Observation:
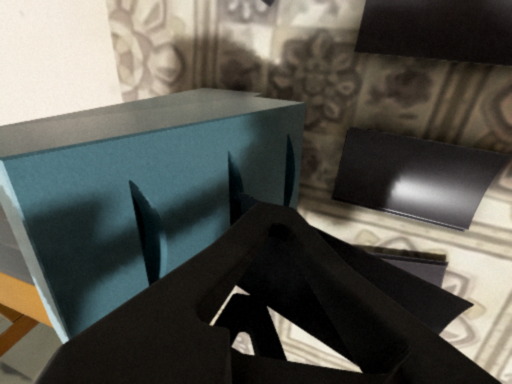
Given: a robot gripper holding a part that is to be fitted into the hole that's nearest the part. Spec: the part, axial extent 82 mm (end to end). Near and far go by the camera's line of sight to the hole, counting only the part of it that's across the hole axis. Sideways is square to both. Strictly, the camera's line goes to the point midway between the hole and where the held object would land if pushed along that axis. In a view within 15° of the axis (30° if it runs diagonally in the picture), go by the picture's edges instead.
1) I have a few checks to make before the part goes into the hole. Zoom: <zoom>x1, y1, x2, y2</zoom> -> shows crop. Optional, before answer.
<zoom>140, 104, 420, 384</zoom>
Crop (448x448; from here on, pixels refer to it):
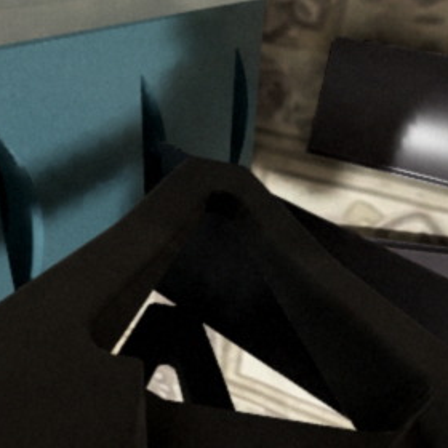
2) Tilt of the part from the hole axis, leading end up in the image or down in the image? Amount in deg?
Up, 2°
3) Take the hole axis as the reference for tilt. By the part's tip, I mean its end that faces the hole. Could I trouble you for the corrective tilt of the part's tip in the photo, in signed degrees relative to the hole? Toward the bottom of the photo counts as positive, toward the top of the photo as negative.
+2°
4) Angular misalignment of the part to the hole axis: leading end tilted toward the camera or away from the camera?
Toward
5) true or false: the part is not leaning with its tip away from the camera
true
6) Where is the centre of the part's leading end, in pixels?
[154, 211]
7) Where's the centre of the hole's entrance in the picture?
[155, 160]
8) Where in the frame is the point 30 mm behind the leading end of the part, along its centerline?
[248, 264]
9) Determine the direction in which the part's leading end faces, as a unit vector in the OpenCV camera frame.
[-0.82, -0.39, 0.42]
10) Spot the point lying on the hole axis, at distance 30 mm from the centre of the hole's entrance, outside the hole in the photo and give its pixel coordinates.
[241, 198]
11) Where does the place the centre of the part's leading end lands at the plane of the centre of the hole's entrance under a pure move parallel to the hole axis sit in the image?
[140, 203]
